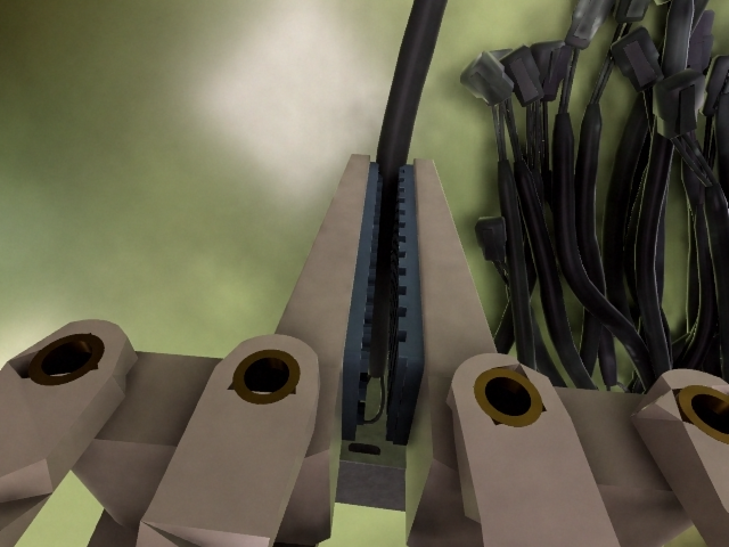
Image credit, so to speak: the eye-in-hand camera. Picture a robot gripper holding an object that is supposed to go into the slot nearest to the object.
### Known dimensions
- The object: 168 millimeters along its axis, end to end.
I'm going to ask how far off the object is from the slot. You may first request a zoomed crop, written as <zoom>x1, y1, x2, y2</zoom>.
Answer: <zoom>280, 320, 450, 490</zoom>
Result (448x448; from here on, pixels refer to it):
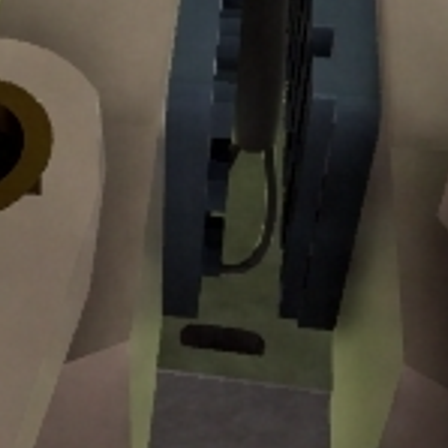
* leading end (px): (226, 273)
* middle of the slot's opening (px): (222, 338)
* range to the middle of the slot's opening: 15.4 cm
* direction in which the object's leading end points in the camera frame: [-0.10, 0.84, 0.53]
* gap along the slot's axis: 12.3 mm
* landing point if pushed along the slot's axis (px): (216, 337)
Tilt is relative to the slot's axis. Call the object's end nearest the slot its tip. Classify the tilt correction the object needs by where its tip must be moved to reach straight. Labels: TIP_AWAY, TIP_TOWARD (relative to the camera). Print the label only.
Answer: TIP_TOWARD
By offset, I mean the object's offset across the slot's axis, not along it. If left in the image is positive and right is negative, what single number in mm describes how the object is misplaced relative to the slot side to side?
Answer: +0.8 mm
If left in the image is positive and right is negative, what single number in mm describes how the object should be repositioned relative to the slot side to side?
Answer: -0.8 mm
